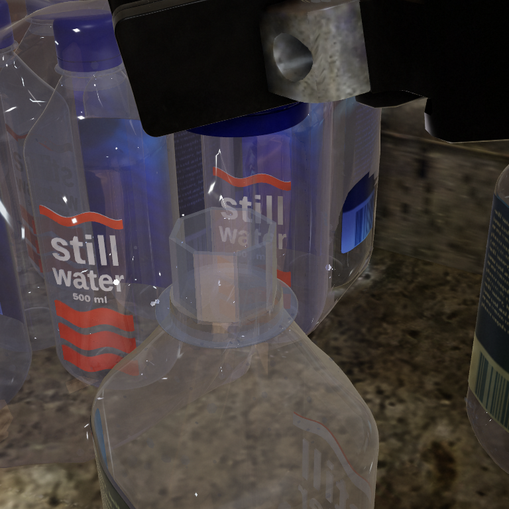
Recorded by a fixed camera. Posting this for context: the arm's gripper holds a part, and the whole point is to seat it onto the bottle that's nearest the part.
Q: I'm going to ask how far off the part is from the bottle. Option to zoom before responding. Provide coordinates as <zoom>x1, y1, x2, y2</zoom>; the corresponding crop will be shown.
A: <zoom>100, 40, 330, 270</zoom>
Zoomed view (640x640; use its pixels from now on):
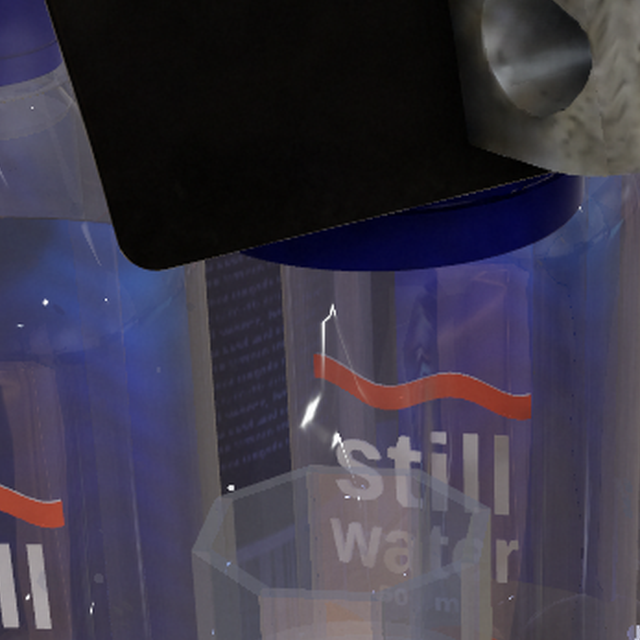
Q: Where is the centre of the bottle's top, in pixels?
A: (343, 529)
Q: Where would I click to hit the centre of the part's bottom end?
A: (381, 197)
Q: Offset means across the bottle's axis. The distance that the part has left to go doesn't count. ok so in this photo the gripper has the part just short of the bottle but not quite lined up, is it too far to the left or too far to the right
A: too far to the right
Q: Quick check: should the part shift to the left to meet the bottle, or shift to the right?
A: It should shift to the left.
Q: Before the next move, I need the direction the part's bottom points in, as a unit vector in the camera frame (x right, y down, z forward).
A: [0.02, 0.87, 0.50]
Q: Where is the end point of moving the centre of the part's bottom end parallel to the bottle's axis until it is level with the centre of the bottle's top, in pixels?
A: (391, 526)
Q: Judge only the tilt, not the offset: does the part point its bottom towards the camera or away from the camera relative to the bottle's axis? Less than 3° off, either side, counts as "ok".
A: ok
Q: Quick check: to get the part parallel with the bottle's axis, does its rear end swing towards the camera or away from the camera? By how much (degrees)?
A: 1° away
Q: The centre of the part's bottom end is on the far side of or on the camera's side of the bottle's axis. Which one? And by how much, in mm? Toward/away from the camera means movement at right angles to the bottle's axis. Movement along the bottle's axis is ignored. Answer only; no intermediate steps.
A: 0.3 mm to the far side
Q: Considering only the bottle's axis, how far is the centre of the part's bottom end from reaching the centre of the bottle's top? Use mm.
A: 26.8 mm
